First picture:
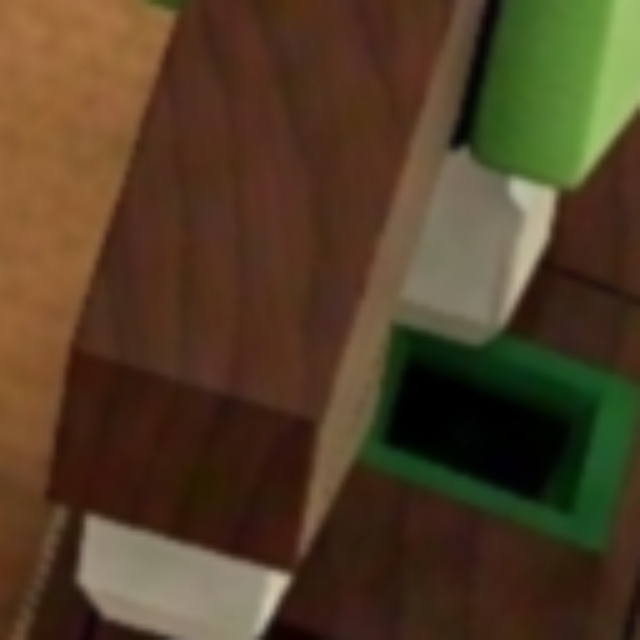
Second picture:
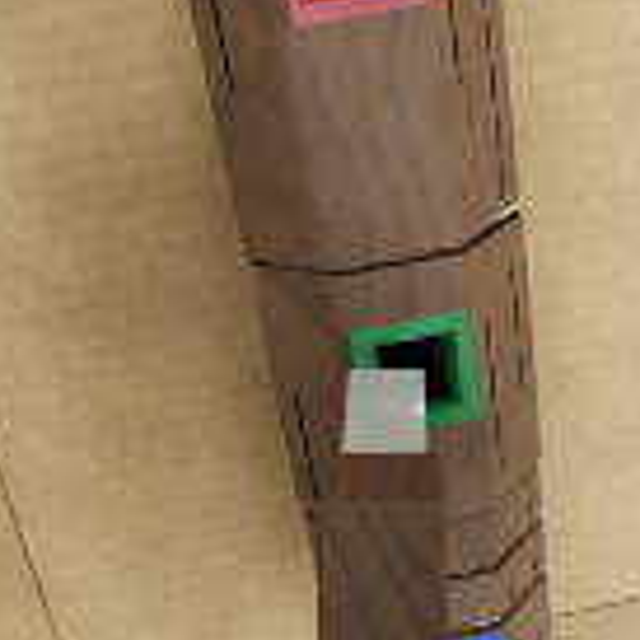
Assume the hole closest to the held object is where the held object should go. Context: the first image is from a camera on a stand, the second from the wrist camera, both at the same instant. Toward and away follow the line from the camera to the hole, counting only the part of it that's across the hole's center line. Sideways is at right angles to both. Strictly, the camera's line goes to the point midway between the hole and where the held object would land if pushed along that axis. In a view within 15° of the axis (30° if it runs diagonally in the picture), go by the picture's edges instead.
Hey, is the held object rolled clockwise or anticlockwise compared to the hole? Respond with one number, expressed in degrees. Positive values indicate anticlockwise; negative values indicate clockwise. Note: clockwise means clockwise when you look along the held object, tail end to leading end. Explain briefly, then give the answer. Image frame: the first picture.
Across its leading end, its midline runs from (368, 279) to (505, 319)
Matched to the hole, that would run from (367, 283) to (506, 315)
So it's rolled about 6° clockwise
Final answer: -6
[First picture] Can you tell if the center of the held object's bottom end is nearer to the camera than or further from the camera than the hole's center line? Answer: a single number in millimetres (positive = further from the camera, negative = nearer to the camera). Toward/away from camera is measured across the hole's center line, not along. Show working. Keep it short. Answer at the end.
The first picture: leading end at (437, 299), hole at (485, 417)
The second picture: leading end at (386, 392), hole at (416, 376)
Let g be the gap along the axis, d the offset away from the first picture's camera, and s the offset to the right in the first picture
s ≈ -6.5 mm
In the first picture it looks 6.2 mm out along the axis: 0.83 g + 0.56 d = 6.2
In the second picture it looks 0.3 mm out along the axis: 0.45 g - 0.84 d + 0.31 s = 0.3
Solving: g = 6.9 mm, d = 0.9 mm
Final answer: 0.9
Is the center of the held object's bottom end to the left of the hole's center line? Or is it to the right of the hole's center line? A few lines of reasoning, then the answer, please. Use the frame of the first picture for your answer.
Leading end at (437, 299), hole at (485, 417)
Gap along the axis ≈ 6.9 mm
Pushed straight in, it lands at (404, 373)
Its miss has a component of 91.7 px to the left
Scale that way ≈ 14.2 px/mm
Offset = 91.7 / 14.2 = 6.5 mm
Final answer: Left
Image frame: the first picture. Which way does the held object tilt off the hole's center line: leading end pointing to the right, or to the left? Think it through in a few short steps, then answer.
Leading end at (437, 299)
10 mm back along its center line: (458, 183)
If it were straight, that would be at (484, 189)
The difference has a component of 25.5 px to the left
At about 14.43 px/mm, that's 25.5 / 14.43 = 1.8 mm
Its tail end leans asin(1.8 / 10) = 10° that way, so its leading end points to the right
Final answer: Right
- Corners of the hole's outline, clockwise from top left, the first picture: (408, 327), (593, 399), (564, 509), (375, 436)
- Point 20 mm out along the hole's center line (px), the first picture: (581, 199)
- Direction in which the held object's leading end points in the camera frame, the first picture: [-0.18, 0.76, 0.62]
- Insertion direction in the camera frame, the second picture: [-0.17, -0.44, 0.88]
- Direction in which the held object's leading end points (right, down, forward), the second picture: [0.01, -0.49, 0.87]
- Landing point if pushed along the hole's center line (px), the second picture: (380, 375)
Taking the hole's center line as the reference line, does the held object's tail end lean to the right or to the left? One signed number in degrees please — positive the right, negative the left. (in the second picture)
-10
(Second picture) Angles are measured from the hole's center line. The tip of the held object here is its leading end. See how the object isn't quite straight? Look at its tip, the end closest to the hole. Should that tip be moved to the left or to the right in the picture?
Left
